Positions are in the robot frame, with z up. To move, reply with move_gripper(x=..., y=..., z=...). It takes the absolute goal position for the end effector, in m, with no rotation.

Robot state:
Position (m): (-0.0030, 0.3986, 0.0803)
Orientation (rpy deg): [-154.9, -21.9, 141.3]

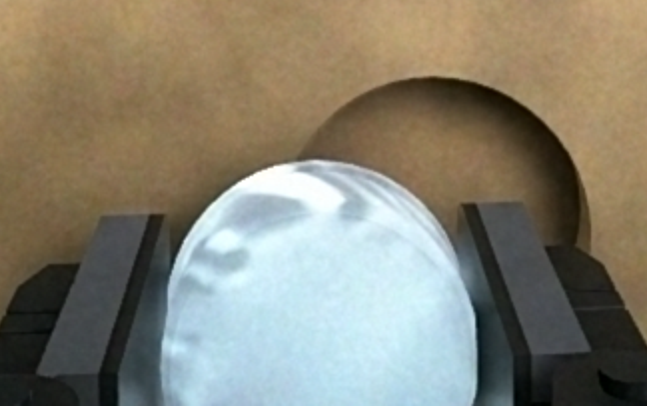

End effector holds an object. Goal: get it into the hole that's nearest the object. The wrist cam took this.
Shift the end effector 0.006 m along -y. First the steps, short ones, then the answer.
Now at (-0.0030, 0.3986, 0.0803)
Move by (0.0000, -0.0060, 0.0000)
x: -0.0030 + 0.0000 = -0.0030
y: 0.3986 - 0.0060 = 0.3926
z: 0.0803 + 0.0000 = 0.0803
Final answer: move_gripper(x=-0.0030, y=0.3926, z=0.0803)
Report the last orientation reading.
[-154.9, -21.9, 141.3]
